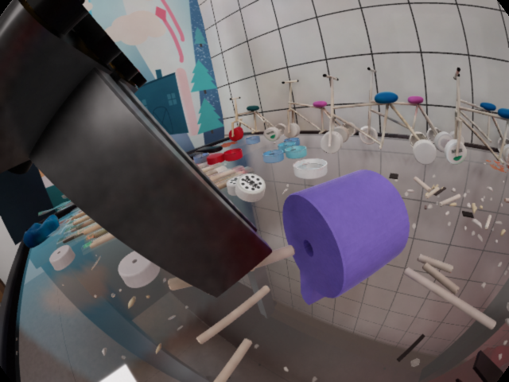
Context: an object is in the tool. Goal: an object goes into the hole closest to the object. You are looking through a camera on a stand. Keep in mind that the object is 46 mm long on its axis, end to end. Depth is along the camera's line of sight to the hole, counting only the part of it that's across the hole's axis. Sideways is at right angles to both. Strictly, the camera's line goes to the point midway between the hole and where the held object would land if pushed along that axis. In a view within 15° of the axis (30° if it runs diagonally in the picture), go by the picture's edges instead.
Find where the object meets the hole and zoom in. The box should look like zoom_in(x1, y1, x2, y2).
zoom_in(250, 200, 350, 300)
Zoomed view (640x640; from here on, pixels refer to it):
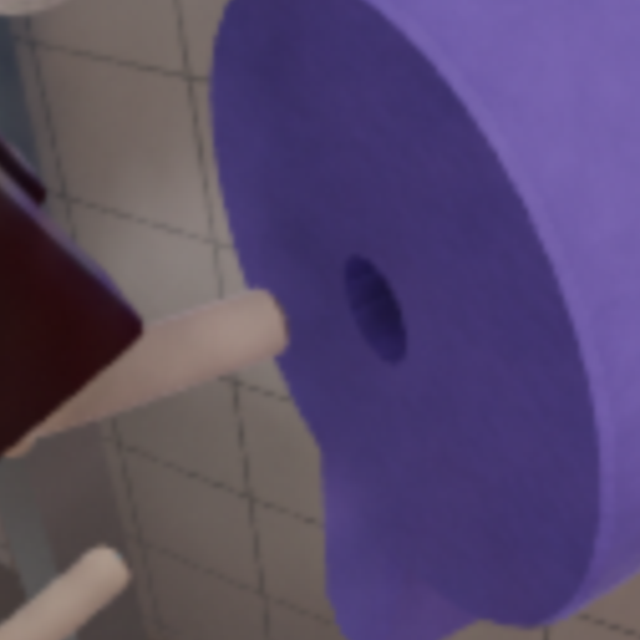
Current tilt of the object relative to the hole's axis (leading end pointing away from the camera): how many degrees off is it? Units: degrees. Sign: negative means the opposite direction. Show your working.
If it were straight, the object would be seen about 71° from end-on
It's seen about 68° from end-on
Its back end leans 71 - 68 = 3° closer to the camera, so its leading end points farther from the camera
Final answer: 3
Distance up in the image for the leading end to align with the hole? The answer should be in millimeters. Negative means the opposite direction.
-1.9
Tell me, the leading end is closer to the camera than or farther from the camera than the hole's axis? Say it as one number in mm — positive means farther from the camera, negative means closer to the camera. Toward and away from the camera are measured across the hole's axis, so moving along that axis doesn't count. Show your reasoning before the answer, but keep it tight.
Leading end at [276, 318], hole at [374, 309]
Gap along the axis ≈ 5.1 mm
Pushed straight in, it lands at [351, 286]
Its miss has a component of 12.1 px farther from the camera
Scale that way ≈ 6.5 px/mm
Offset = 12.1 / 6.5 = 1.9 mm
Final answer: 1.9
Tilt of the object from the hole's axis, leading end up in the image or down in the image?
Down
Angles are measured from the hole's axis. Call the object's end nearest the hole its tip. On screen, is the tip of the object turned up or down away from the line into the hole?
down
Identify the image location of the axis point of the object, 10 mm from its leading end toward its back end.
[118, 372]
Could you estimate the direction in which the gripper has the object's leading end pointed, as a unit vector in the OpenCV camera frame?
[0.93, -0.21, 0.29]
